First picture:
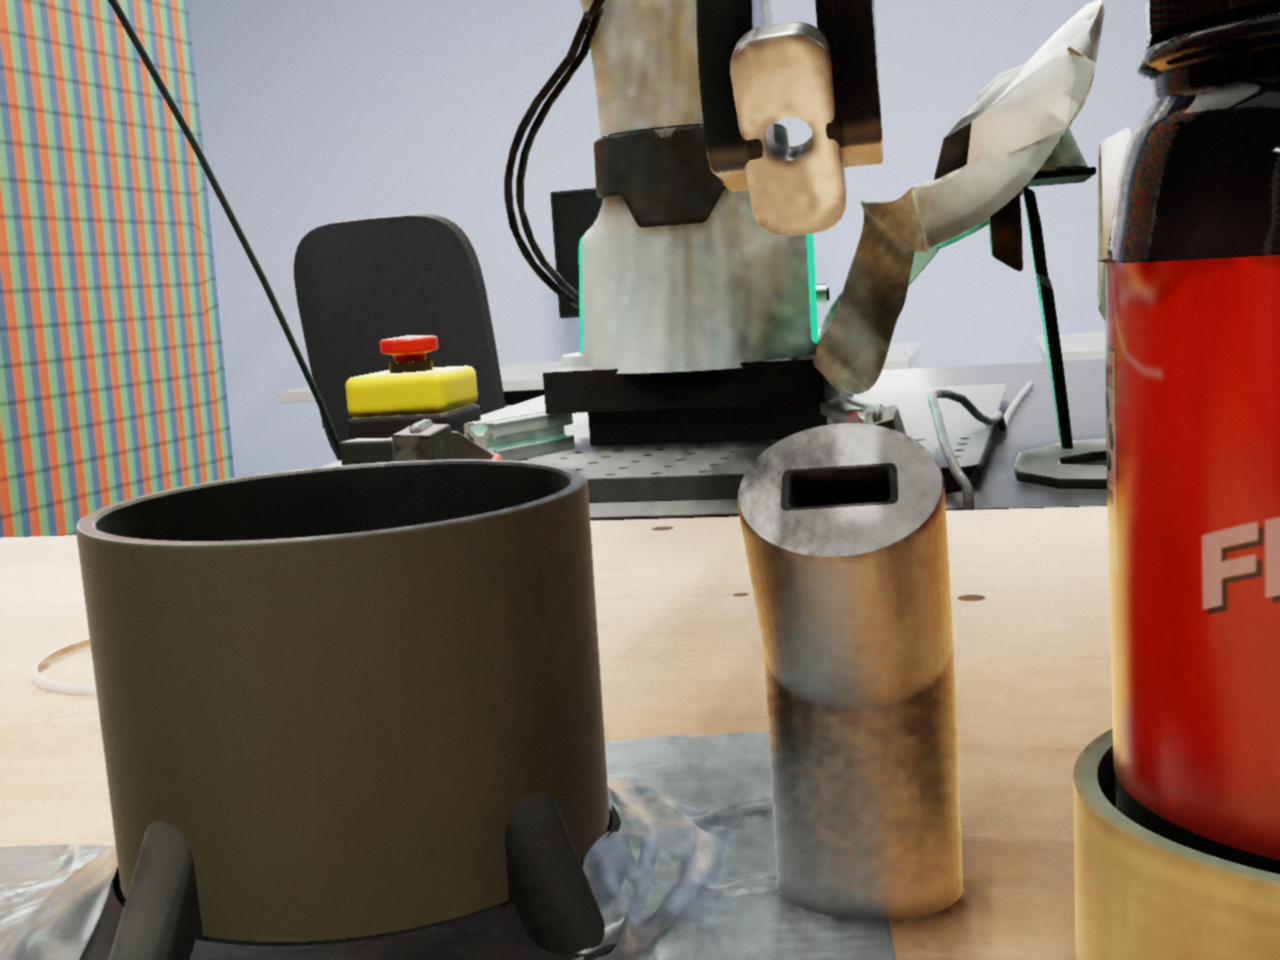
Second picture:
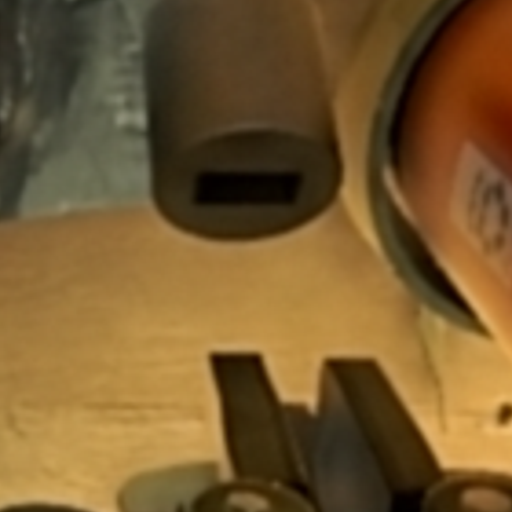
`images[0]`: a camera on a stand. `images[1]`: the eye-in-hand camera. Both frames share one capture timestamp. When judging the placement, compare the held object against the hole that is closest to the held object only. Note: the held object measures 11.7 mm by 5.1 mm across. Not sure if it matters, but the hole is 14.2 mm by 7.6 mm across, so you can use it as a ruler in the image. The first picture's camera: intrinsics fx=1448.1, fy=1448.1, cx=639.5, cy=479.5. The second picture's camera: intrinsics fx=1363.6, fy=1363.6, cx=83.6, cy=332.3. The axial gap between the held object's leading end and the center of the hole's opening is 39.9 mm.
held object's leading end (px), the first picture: (803, 227)
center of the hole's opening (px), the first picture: (839, 486)
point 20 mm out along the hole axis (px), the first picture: (825, 373)
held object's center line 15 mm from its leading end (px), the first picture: (787, 114)
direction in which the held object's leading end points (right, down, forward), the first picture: [0.19, 0.82, 0.54]
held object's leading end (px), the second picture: (271, 410)
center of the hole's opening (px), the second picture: (247, 188)
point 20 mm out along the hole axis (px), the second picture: (259, 301)
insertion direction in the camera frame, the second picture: [-0.03, -0.86, 0.51]
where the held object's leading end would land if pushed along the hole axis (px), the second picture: (245, 171)
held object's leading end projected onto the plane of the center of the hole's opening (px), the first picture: (832, 466)

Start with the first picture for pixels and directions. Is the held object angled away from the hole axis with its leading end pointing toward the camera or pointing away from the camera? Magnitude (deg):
toward, 6°

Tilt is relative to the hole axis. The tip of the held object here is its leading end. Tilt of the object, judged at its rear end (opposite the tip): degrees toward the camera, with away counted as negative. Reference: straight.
-6°

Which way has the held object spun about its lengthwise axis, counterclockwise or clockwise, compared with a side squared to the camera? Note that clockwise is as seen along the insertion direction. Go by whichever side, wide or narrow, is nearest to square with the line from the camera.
clockwise

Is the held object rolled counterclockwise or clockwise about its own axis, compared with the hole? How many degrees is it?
clockwise, 1°

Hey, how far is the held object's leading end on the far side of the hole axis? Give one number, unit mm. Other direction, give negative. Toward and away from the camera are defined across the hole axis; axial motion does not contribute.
4.4

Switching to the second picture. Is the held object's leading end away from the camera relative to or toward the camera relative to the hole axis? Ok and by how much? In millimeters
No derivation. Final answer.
toward, 4.5 mm

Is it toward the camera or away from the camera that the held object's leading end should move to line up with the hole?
away
